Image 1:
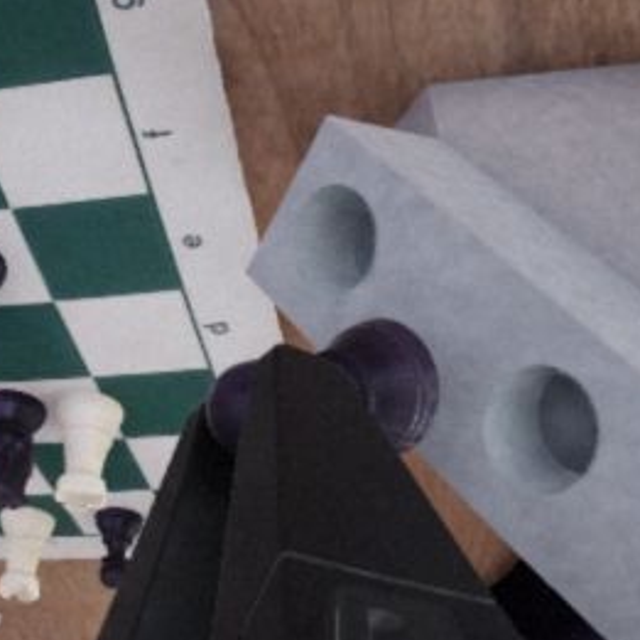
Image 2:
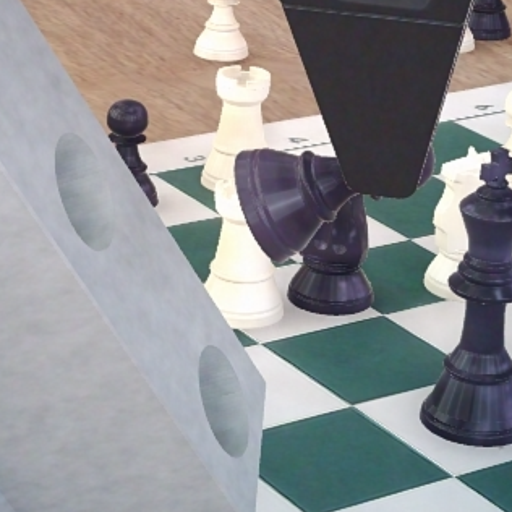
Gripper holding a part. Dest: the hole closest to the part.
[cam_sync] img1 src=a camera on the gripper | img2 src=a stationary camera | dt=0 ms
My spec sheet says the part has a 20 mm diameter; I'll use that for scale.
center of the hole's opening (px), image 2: (85, 191)
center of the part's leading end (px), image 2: (260, 207)
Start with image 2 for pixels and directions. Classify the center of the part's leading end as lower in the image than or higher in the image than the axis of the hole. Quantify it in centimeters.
lower, 1.13 cm
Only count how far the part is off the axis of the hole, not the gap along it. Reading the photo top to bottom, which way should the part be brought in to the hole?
Toward the top
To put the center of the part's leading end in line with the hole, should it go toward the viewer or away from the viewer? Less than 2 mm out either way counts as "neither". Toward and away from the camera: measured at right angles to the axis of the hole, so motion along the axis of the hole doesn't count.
toward
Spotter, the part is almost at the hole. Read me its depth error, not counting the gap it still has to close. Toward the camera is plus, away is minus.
-8.0 mm
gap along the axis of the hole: 2.65 cm
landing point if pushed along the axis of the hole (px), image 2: (122, 249)
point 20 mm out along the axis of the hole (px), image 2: (190, 158)
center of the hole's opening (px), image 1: (538, 430)
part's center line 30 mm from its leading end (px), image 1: (229, 413)
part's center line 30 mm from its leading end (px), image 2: (423, 147)
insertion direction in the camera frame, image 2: [-0.89, 0.30, 0.33]
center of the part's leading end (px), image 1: (382, 387)
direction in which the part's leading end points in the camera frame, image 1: [0.69, 0.12, 0.71]
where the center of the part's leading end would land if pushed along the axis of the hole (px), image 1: (481, 375)
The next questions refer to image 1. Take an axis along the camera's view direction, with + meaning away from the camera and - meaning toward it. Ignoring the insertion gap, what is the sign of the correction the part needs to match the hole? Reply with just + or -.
-
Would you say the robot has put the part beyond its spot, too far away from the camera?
Yes
